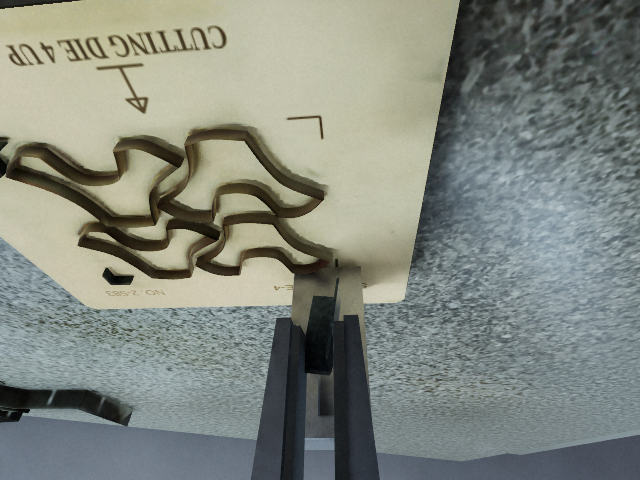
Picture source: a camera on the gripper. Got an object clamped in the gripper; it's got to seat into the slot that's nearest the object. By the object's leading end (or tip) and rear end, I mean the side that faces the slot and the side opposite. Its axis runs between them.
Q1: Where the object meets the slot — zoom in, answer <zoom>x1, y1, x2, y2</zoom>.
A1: <zoom>210, 260, 420, 470</zoom>
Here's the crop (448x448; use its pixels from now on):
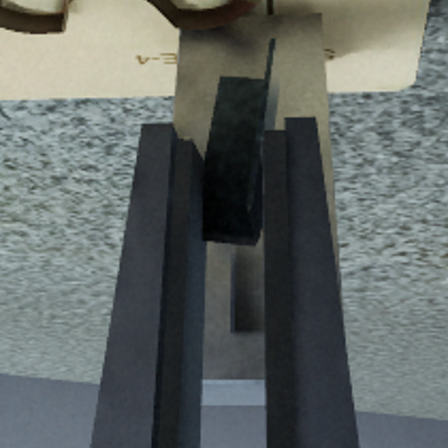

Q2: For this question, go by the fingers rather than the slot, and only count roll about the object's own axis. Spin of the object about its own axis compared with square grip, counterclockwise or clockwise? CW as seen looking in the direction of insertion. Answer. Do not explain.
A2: clockwise

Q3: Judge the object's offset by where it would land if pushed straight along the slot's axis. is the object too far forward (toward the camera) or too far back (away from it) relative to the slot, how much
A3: too far forward, 3.8 mm

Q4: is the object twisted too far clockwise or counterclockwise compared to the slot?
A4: clockwise

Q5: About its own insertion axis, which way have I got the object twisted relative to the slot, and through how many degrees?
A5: Clockwise, through 8 degrees.

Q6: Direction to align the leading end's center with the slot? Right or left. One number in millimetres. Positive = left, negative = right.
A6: 0.2
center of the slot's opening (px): (262, 256)
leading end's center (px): (238, 156)
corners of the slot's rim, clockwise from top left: (232, 189), (292, 187), (297, 332), (230, 333)
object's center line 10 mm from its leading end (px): (230, 122)
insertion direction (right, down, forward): [0.11, 0.63, 0.76]
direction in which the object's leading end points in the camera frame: [0.11, 0.64, 0.76]
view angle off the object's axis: 26 deg
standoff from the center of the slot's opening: 54.7 mm
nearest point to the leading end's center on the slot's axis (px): (231, 133)
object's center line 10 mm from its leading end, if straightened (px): (230, 123)
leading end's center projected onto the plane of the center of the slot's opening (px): (268, 275)
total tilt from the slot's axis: 1 deg
